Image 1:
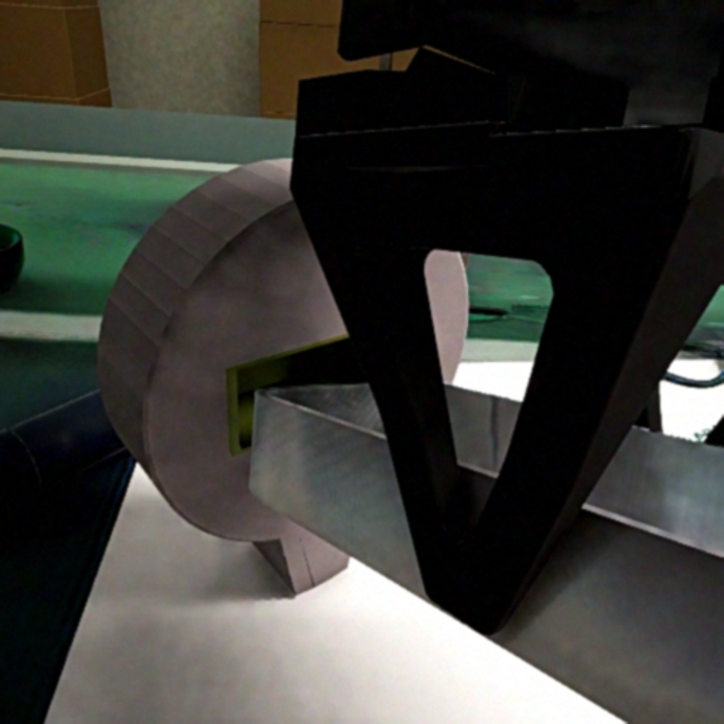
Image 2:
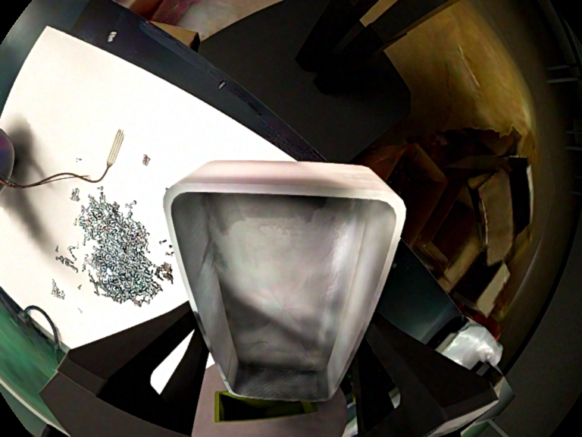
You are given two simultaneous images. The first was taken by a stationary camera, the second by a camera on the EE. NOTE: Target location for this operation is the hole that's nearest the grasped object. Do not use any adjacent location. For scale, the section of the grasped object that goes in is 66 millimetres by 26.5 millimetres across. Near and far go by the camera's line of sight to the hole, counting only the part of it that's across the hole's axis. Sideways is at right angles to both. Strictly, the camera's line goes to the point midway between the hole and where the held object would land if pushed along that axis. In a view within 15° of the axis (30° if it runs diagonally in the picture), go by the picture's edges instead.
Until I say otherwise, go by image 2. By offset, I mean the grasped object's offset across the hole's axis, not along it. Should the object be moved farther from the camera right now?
No

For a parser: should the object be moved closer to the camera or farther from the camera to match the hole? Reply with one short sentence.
It should be moved closer to the camera.

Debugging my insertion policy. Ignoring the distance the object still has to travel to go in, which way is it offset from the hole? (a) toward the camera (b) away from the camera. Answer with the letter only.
b

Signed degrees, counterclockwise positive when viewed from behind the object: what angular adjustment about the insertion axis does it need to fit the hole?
+14

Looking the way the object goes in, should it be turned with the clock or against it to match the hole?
Against it

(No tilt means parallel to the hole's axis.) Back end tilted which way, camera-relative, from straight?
Toward the camera.

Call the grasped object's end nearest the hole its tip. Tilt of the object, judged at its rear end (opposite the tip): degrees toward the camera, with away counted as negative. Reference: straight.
15°

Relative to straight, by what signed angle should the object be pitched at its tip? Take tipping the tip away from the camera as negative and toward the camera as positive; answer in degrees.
+15°

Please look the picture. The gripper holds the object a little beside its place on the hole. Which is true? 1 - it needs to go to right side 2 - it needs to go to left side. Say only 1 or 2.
2
